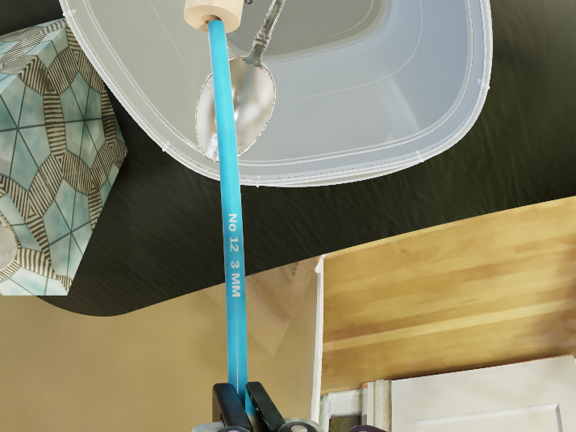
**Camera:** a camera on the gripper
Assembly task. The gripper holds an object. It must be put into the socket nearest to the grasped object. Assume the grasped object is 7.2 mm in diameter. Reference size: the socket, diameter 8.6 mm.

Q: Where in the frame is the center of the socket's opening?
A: (211,19)
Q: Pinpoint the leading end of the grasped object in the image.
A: (215,23)
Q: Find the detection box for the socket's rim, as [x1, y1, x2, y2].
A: [201, 14, 221, 25]
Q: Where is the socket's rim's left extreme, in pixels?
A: (201,18)
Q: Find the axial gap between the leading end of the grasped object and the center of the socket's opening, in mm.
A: 1 mm
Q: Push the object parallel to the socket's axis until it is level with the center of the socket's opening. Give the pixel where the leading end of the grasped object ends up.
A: (216,22)
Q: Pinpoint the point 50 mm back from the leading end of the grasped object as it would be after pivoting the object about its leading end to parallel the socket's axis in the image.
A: (197,125)
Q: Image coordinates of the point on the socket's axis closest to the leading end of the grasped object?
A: (211,21)
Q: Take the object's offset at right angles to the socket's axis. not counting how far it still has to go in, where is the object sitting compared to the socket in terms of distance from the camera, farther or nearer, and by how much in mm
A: farther, 1 mm
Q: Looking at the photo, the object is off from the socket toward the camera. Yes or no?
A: No
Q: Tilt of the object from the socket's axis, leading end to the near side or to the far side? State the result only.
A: far side
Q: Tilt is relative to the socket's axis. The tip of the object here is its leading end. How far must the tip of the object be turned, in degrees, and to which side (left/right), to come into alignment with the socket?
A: 12 degrees, right
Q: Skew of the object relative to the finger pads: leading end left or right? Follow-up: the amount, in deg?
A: right, 1°
